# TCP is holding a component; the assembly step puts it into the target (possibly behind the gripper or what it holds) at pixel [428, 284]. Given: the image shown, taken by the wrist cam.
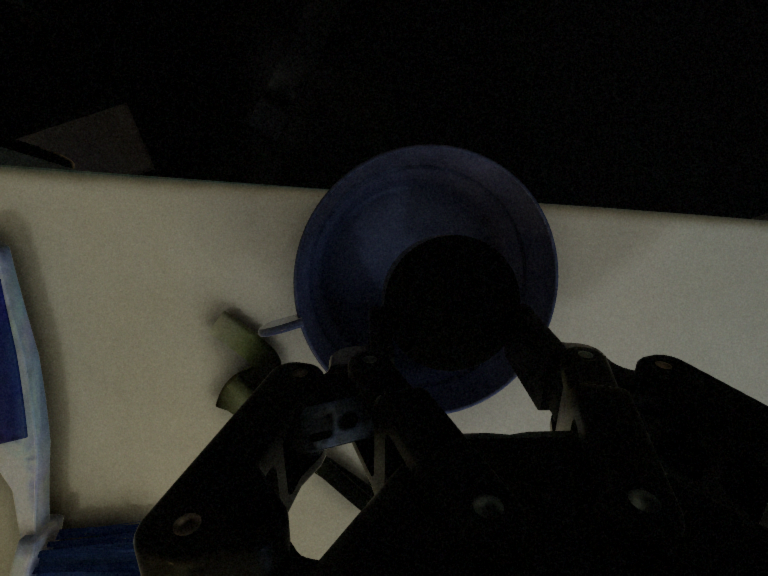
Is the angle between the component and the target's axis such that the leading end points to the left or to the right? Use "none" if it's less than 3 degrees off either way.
none
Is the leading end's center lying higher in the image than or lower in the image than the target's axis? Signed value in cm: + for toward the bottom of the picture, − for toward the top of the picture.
0.49
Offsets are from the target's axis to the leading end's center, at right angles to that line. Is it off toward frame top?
No
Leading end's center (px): [444, 298]
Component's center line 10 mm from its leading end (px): [450, 302]
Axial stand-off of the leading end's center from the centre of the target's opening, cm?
Hard to tell when looking along the axis: roughly 0.00 to 1.10 cm. A look from the side would settle it.
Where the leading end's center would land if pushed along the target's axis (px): [442, 296]
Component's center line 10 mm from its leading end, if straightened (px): [450, 302]
